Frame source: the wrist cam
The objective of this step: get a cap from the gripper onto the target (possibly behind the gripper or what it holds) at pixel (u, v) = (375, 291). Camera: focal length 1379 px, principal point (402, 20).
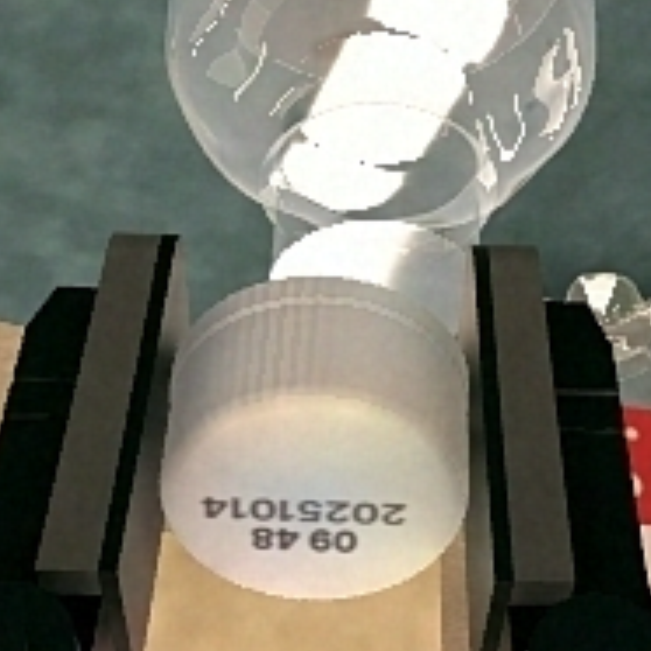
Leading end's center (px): (321, 387)
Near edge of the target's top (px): (379, 219)
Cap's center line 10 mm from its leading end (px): (316, 464)
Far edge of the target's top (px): (371, 357)
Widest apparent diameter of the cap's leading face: 298 px
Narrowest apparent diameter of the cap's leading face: 215 px
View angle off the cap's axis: 46°
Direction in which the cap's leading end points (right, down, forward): [-0.01, -0.51, 0.86]
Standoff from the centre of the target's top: 19.1 mm
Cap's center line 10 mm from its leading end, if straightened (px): (316, 474)
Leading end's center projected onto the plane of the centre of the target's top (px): (329, 244)
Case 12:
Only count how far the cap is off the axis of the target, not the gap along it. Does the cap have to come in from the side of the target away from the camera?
No
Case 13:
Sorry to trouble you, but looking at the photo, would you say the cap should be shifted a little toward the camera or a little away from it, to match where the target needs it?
away
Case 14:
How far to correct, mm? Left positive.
-5.5 mm
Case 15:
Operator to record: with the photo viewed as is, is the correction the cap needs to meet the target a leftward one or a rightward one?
Rightward
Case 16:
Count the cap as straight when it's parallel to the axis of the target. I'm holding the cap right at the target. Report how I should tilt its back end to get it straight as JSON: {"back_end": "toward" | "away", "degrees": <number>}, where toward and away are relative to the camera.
{"back_end": "away", "degrees": 9}
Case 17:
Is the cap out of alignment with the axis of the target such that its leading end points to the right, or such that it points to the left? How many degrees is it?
0°
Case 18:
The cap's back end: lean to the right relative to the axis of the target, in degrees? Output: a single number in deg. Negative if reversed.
0
